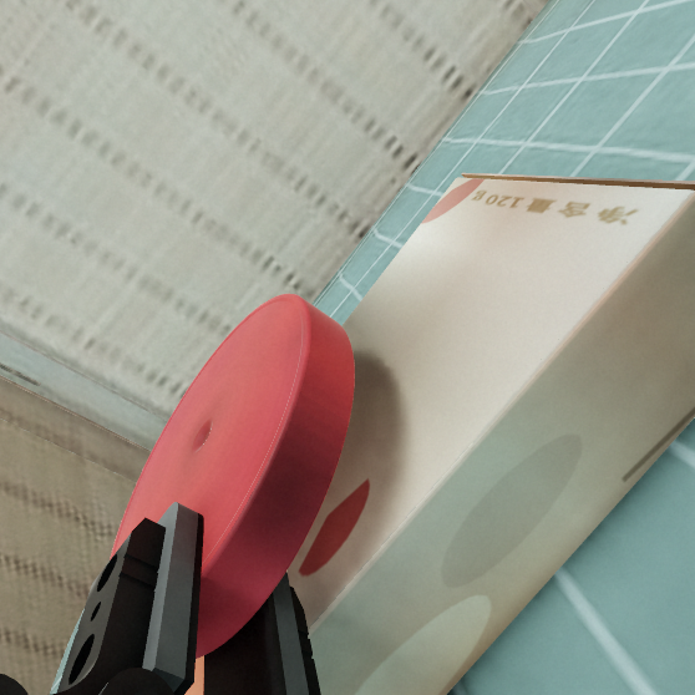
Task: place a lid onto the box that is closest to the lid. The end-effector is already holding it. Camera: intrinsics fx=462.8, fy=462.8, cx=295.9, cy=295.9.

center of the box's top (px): (302, 468)
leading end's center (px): (244, 458)
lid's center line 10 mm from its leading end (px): (216, 443)
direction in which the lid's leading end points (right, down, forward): [0.79, 0.54, 0.30]
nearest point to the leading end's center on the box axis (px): (253, 441)
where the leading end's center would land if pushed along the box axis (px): (294, 484)

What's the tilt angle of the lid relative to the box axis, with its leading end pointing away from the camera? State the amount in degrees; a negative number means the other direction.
-1

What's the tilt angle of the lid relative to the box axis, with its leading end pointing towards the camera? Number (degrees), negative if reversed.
1
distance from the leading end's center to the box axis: 5.4 mm
